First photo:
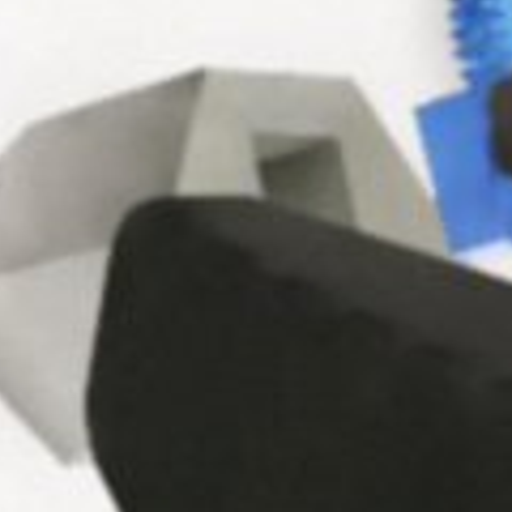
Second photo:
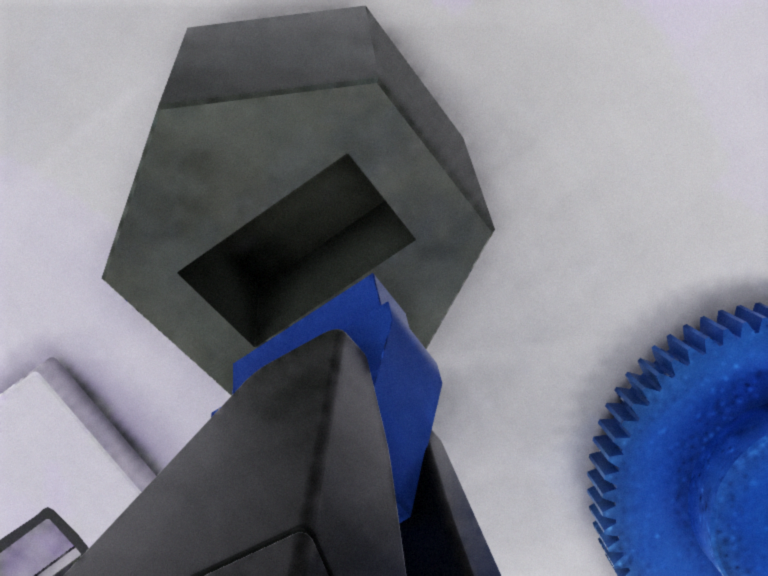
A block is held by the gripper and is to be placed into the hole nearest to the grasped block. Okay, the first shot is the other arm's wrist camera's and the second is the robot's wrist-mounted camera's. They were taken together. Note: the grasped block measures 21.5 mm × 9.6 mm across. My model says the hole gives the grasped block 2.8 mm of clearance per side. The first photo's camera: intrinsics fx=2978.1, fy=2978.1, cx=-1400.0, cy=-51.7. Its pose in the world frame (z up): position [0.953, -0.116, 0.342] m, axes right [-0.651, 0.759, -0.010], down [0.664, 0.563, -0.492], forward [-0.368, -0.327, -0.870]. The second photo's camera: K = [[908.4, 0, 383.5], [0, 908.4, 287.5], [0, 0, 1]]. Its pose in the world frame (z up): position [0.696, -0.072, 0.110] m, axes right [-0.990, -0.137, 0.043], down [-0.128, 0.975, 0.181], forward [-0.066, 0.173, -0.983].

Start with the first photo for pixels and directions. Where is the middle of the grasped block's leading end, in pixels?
x=451, y=183
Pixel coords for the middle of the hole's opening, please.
x=317, y=237
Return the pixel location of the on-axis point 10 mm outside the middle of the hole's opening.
x=385, y=220
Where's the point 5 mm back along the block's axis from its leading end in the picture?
x=488, y=171
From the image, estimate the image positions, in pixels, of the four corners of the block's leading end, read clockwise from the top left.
x=411, y=107, x=451, y=111, x=491, y=259, x=450, y=256
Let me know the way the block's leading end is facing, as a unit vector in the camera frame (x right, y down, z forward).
[-0.33, 0.35, 0.87]
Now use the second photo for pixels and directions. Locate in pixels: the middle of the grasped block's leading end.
x=319, y=339
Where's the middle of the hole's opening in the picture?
x=298, y=256
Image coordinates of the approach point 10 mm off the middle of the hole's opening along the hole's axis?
x=297, y=300
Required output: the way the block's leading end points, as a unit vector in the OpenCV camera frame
[-0.12, -0.52, 0.85]
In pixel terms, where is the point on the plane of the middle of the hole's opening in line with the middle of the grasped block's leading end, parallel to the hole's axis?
x=318, y=249
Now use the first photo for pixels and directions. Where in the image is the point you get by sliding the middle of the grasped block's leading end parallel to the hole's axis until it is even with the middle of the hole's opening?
x=316, y=217
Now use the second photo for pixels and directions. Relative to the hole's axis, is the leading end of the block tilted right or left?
left
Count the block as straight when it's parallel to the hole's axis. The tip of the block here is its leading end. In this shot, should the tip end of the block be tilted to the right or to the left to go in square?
It should be tilted to the right.
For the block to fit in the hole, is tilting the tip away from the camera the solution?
No
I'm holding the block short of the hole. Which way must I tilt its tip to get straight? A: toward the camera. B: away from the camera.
A
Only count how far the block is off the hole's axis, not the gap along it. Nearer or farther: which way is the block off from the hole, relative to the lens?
Nearer
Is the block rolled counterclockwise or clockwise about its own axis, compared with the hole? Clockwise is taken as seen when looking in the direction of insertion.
clockwise
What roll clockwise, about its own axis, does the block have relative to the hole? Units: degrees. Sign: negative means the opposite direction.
2
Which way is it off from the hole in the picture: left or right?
Right
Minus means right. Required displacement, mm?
2.5 mm
